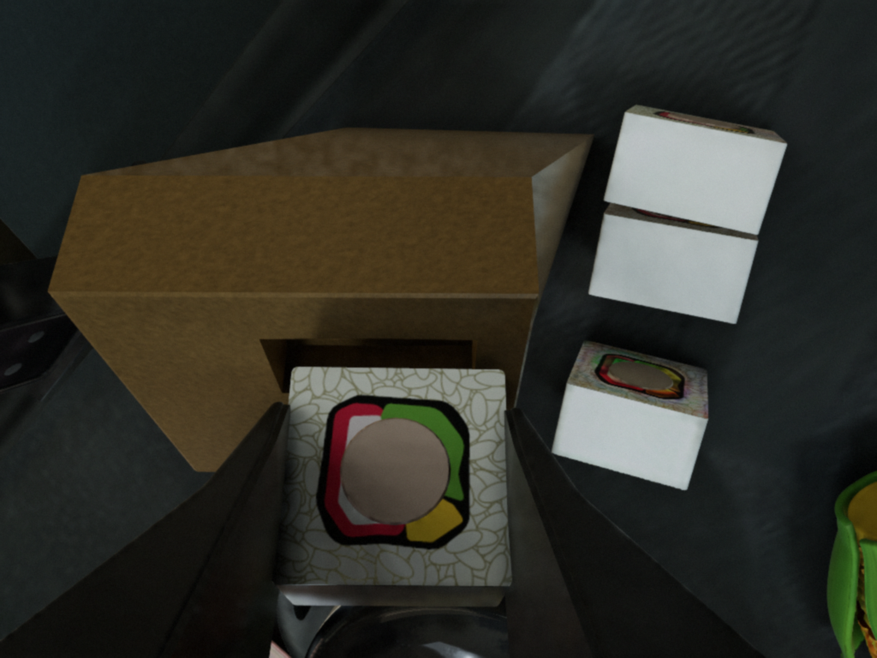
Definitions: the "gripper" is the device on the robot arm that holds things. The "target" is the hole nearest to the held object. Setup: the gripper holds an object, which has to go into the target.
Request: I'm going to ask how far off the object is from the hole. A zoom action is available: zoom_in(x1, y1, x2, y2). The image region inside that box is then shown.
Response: zoom_in(190, 190, 630, 630)
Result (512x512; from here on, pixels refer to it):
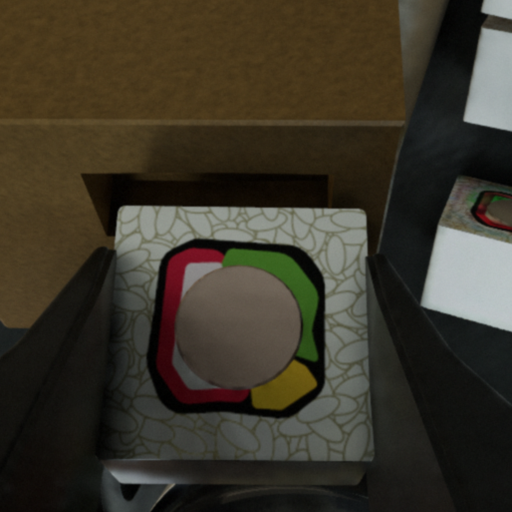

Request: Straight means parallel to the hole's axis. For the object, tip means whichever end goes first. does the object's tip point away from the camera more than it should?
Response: no

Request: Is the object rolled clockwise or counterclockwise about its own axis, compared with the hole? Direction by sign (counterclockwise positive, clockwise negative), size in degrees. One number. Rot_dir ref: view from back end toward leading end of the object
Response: -1

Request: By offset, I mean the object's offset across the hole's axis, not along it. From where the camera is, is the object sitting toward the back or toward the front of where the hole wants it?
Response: front

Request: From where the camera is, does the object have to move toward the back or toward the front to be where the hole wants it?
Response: back

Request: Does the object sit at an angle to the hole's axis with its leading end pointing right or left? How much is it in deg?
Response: 0°

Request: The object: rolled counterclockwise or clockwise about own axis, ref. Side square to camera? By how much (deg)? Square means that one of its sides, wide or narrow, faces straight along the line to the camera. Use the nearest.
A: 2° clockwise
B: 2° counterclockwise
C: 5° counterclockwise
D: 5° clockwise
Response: B

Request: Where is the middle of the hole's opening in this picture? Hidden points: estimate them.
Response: (212, 207)

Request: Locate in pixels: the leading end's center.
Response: (243, 234)

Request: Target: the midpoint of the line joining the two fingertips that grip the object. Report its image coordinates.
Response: (247, 288)

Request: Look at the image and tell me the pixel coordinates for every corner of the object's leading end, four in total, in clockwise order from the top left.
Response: (118, 205), (366, 208), (354, 260), (135, 257)

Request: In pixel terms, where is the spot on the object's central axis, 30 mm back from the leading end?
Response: (238, 427)

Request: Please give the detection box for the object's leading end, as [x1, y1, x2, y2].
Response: [118, 205, 366, 260]

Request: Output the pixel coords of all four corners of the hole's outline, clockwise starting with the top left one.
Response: (79, 172), (334, 173), (328, 238), (107, 237)

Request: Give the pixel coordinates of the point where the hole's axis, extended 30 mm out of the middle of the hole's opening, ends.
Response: (203, 390)

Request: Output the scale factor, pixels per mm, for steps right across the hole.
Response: 6.2

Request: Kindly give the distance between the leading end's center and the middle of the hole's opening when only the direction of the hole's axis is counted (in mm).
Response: 5.4 mm

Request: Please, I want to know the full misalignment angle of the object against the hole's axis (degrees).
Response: 2°
